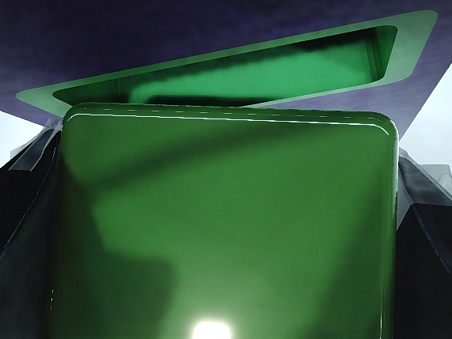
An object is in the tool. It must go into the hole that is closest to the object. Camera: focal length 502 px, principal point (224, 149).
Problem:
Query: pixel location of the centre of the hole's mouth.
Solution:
(229, 86)

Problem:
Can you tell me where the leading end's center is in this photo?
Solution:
(232, 118)

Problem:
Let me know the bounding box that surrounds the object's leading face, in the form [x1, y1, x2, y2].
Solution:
[62, 98, 397, 135]

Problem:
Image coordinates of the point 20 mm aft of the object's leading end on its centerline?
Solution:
(223, 256)

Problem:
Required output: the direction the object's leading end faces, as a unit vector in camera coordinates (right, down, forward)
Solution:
[0.07, -0.99, 0.11]

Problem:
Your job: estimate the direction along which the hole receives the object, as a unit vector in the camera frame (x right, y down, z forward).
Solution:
[-0.12, -0.97, 0.19]

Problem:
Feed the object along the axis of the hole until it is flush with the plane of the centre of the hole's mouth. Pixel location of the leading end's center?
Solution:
(228, 87)

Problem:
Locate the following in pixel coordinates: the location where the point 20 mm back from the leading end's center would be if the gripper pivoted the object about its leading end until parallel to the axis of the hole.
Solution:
(250, 256)

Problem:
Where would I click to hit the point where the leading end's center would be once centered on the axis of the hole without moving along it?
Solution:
(233, 117)

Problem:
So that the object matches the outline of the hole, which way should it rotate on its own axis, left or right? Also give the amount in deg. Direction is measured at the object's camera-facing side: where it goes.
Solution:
4 deg left

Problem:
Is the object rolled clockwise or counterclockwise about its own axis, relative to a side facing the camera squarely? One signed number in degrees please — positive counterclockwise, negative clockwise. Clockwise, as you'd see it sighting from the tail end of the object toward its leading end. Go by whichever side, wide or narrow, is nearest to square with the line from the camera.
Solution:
9

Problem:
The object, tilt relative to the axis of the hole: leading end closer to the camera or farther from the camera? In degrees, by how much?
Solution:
4 deg closer

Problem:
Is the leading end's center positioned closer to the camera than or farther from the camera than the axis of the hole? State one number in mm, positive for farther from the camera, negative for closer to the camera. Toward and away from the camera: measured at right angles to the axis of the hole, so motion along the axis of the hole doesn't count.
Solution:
0.5

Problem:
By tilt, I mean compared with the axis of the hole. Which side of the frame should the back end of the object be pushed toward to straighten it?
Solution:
Right

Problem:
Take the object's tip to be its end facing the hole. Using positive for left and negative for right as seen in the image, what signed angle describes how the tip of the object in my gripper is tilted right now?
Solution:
-11°

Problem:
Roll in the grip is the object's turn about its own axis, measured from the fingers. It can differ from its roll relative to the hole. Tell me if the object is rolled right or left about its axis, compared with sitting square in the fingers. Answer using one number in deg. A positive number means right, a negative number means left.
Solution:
-13
